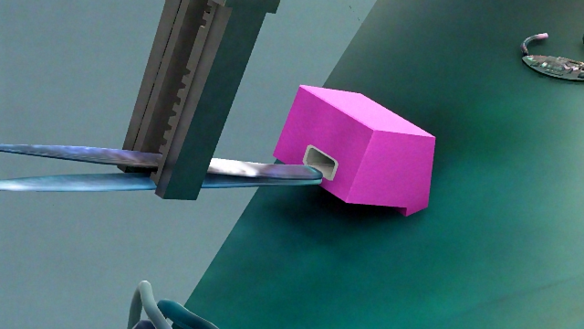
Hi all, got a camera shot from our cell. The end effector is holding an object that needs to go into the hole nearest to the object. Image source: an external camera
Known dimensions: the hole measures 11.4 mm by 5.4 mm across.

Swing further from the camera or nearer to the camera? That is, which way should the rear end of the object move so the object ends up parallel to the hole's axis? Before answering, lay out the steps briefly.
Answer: If it were straight, the object would be seen about 41° from end-on
It's seen about 43° from end-on
Its rear end leans 43 - 41 = 2° further from the camera, so its leading end points nearer to the camera
Answer: nearer
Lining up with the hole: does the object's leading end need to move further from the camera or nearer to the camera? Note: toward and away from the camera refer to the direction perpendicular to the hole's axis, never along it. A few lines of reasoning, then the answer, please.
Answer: Leading end at [316, 174], hole at [320, 162]
Gap along the axis ≈ 3.9 mm
Pushed straight in, it lands at [325, 175]
Its miss has a component of 6.2 px nearer to the camera
Scale that way ≈ 2.57 px/mm
Offset = 6.2 / 2.57 = 2.4 mm
Answer: further
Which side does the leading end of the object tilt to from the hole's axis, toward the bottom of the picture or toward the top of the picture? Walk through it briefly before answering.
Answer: Leading end at [316, 174]
50 mm back along its center line: [192, 172]
If it were straight, that would be at [198, 163]
The difference has a component of 9.5 px toward the bottom of the picture
At about 3.64 px/mm, that's 9.5 / 3.64 = 2.6 mm
Its rear end leans asin(2.6 / 50) = 3° that way, so its leading end points toward the top of the picture
Answer: up
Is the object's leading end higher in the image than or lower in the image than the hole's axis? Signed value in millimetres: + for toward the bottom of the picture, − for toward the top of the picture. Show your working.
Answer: Leading end at [316, 174], hole at [320, 162]
Gap along the axis ≈ 3.9 mm
Pushed straight in, it lands at [325, 175]
Its miss has a component of 12.2 px toward the bottom of the picture
Scale that way ≈ 3.38 px/mm
Offset = 12.2 / 3.38 = 3.6 mm
Answer: +3.6
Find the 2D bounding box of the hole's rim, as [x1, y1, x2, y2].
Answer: [304, 146, 336, 178]
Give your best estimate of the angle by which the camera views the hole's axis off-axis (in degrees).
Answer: 41°
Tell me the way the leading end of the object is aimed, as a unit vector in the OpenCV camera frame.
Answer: [0.69, 0.02, 0.72]
